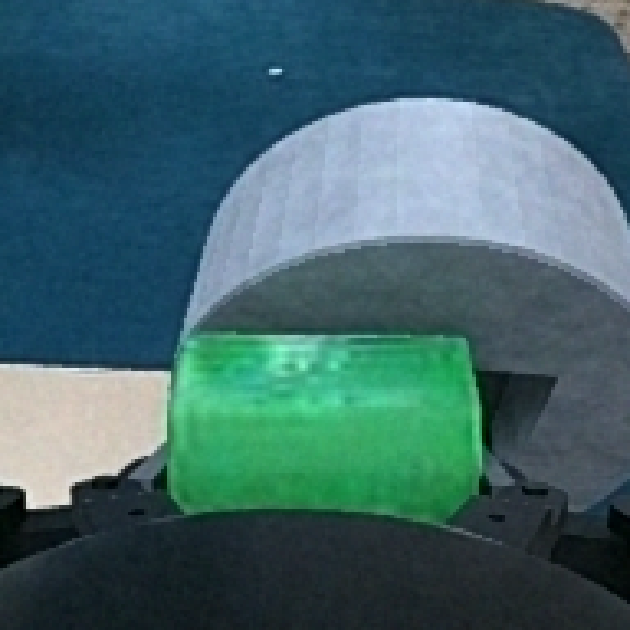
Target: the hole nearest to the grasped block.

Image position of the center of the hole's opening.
(413, 439)

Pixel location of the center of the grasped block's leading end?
(327, 431)

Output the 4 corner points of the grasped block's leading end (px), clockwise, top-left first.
(185, 331), (466, 334), (436, 509), (217, 508)

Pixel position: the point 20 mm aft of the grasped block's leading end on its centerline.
(326, 490)

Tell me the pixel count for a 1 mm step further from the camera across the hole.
2.1

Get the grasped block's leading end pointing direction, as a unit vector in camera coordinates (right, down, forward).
[-0.02, -0.72, 0.70]

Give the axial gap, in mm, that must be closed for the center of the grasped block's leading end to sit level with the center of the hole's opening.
10.4 mm

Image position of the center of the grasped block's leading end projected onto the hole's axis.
(413, 469)

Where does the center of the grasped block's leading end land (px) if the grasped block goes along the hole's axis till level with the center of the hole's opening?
(330, 400)

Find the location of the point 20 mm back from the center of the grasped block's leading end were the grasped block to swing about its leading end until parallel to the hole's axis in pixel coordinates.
(321, 498)

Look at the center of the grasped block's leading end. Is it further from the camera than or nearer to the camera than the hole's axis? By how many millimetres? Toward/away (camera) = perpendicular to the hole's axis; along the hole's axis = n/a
Nearer, 15.5 mm

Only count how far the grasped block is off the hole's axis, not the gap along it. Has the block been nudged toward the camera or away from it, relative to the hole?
Toward it

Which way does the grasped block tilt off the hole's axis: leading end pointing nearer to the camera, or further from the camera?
Further

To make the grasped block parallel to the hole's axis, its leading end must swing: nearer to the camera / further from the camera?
Nearer

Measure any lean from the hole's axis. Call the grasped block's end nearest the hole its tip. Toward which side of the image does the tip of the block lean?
Left

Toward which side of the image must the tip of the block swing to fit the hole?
Right
